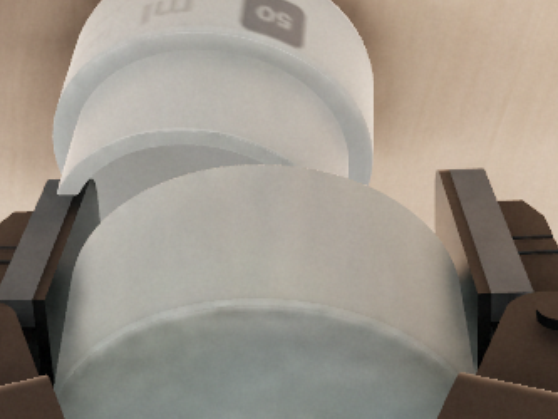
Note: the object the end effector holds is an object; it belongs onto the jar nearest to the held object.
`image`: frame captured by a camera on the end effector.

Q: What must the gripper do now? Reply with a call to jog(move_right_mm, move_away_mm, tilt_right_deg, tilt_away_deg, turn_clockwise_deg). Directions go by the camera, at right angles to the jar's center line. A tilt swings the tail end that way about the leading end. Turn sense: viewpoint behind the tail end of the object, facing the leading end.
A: jog(-10.6, 3.8, -4, 1, 0)
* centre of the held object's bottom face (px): (263, 307)
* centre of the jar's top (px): (196, 242)
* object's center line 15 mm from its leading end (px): (263, 397)
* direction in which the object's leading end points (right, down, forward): [0.07, -0.59, 0.81]
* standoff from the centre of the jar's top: 13.8 mm
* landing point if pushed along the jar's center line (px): (270, 234)
